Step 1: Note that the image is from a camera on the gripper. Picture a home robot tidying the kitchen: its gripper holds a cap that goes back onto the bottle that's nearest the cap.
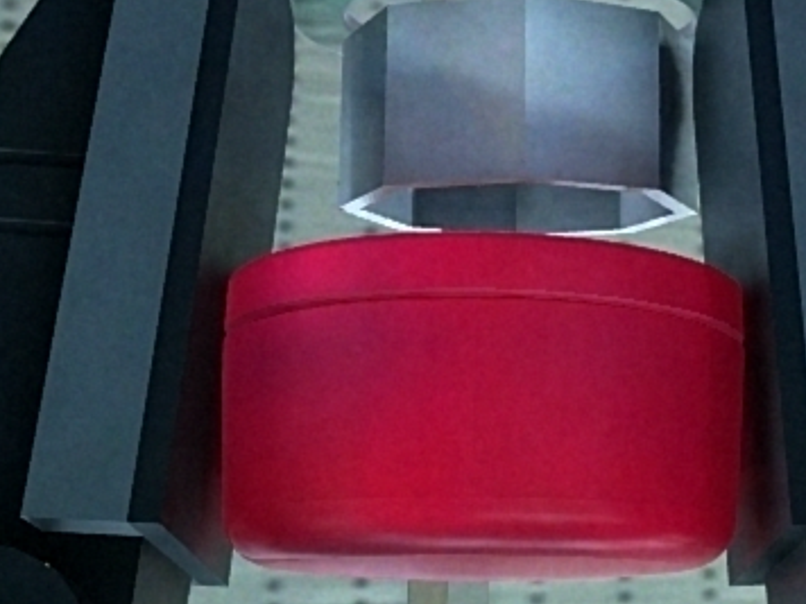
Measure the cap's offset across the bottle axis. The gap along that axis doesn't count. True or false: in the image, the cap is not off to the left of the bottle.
False

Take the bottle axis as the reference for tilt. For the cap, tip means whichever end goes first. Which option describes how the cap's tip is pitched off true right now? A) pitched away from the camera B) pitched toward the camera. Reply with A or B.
A

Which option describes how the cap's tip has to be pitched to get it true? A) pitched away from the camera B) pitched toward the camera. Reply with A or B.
B

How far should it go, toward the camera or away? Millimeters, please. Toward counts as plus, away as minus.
-15 mm

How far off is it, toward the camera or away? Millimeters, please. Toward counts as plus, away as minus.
+15 mm
